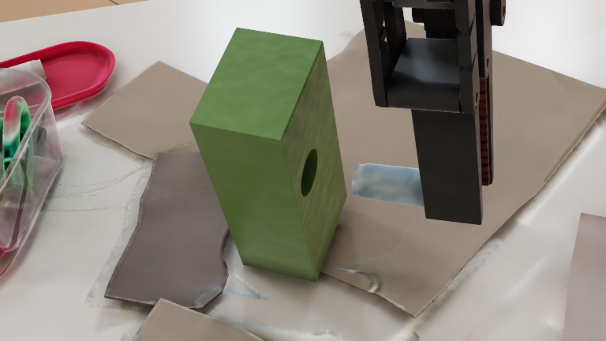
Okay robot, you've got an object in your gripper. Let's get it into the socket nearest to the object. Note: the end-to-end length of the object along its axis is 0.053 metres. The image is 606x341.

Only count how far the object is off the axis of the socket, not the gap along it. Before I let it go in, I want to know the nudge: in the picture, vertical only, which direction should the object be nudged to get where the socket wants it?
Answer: Down
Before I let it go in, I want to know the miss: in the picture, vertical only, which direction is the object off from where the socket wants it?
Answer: Up
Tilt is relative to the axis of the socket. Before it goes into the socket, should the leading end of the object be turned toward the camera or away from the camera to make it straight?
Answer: toward
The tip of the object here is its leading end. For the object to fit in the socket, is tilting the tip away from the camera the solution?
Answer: No
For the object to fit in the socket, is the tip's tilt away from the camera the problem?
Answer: Yes
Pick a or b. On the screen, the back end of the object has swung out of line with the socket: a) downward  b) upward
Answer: b
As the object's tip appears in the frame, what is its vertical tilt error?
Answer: Tip tilted down
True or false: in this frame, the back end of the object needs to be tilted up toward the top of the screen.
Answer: False
